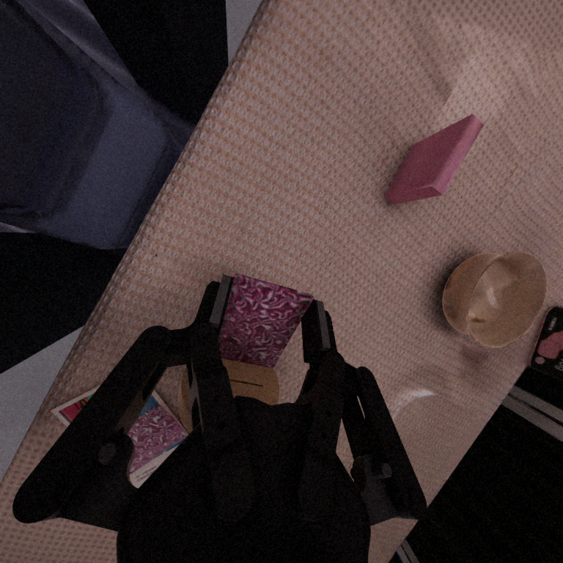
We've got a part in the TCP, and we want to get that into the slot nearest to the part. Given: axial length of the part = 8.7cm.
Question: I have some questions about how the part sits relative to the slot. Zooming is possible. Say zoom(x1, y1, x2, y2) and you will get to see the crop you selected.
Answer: zoom(130, 270, 300, 440)
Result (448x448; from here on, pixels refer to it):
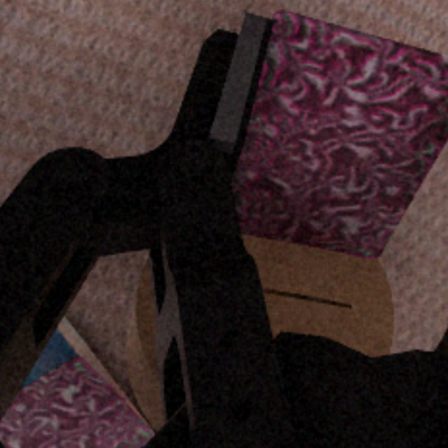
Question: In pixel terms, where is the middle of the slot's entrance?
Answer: (275, 292)
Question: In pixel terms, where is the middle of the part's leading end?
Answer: (294, 243)
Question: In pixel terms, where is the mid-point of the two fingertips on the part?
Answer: (371, 79)
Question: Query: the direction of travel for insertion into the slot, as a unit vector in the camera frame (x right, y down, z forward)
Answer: [-0.36, 0.80, 0.48]
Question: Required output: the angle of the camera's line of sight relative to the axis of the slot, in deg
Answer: 35
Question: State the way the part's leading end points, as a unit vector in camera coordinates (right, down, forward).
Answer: [-0.36, 0.77, 0.52]
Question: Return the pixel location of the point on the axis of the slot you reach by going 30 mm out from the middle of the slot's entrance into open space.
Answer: (298, 239)
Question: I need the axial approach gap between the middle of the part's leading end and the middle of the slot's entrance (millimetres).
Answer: 33.1
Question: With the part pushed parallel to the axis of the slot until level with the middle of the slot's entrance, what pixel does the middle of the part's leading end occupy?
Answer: (269, 302)
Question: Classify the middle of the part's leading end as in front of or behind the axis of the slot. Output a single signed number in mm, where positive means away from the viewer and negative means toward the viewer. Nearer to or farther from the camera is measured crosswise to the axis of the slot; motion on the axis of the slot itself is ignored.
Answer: -4.5
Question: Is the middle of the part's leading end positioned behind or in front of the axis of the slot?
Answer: In front
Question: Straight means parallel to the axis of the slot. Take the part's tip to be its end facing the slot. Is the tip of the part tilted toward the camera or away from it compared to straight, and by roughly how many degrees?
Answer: Away from the camera, 3°
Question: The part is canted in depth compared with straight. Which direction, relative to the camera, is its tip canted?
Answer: Away from the camera
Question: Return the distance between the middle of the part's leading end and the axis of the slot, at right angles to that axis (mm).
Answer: 4.6
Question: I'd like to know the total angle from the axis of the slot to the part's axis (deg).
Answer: 3
